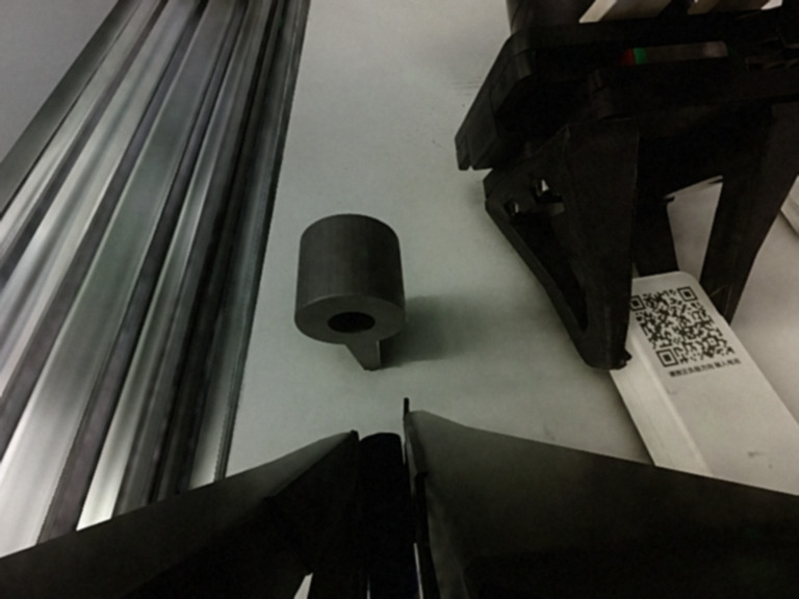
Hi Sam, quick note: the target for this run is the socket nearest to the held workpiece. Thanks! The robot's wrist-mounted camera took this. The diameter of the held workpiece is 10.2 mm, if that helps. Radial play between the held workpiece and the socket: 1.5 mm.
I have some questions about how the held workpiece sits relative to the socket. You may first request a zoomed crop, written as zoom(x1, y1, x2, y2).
zoom(140, 129, 610, 599)
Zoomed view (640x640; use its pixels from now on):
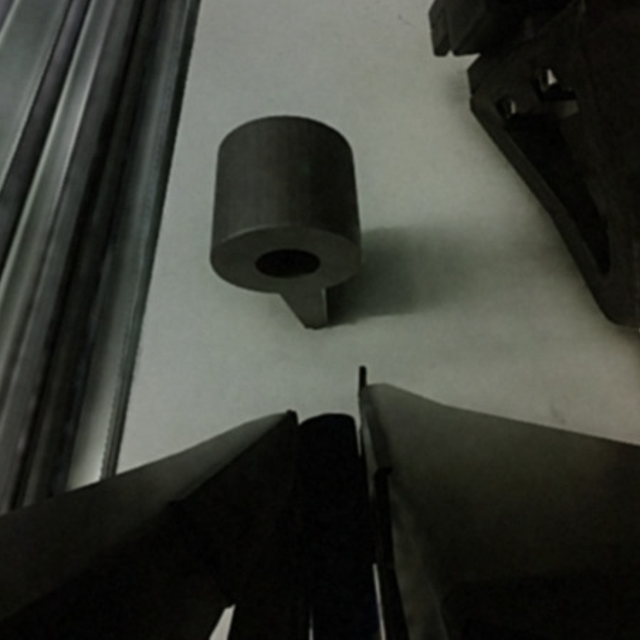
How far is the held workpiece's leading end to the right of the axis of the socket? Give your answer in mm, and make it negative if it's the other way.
6.4
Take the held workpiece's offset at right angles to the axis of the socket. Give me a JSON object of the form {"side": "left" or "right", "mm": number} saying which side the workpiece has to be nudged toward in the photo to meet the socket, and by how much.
{"side": "left", "mm": 6.4}
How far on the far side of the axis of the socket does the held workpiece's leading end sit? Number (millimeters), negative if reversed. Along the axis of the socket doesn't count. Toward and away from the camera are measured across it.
4.1
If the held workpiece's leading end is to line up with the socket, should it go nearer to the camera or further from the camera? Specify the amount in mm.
nearer, 4.1 mm
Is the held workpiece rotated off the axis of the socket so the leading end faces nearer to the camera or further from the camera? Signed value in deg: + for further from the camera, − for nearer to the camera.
6
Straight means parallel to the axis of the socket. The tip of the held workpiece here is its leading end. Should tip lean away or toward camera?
toward
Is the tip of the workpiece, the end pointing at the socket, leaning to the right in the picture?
No
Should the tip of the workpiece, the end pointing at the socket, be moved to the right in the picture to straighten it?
Yes
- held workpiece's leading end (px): (326, 415)
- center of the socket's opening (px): (288, 264)
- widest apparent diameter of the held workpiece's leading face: 55 px
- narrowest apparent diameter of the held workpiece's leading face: 16 px
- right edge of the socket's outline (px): (320, 263)
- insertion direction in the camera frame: [-0.08, -0.86, 0.50]
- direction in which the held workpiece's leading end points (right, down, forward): [-0.13, -0.80, 0.58]
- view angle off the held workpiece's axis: 74°
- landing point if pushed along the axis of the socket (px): (319, 272)
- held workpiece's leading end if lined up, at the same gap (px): (290, 413)
